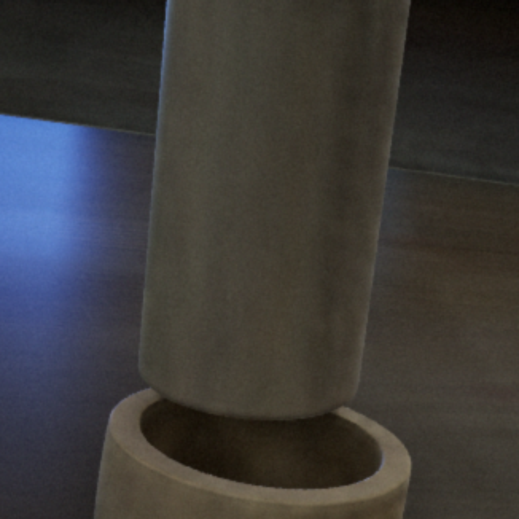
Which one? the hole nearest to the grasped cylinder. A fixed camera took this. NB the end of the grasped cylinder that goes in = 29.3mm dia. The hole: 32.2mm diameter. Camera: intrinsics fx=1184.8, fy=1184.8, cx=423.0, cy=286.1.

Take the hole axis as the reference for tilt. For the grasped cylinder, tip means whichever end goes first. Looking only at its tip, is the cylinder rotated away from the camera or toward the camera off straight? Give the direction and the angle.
Away from the camera, 3°
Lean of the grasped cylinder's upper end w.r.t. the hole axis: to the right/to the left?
Left
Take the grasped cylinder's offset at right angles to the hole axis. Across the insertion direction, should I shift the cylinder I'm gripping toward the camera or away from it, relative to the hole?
I should shift it toward the camera.
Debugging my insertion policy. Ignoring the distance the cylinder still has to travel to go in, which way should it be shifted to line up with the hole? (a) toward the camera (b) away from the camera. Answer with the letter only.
a
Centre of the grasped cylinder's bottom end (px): (249,377)
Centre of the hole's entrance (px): (263,435)
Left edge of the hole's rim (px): (140,414)
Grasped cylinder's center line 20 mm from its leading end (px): (265,234)
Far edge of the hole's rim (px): (270,394)
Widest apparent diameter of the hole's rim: 244 px
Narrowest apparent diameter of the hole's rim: 90 px
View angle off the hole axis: 69°
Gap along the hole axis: 6.6 mm
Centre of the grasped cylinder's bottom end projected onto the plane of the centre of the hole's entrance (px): (241,423)
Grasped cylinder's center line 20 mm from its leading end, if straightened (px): (275,234)
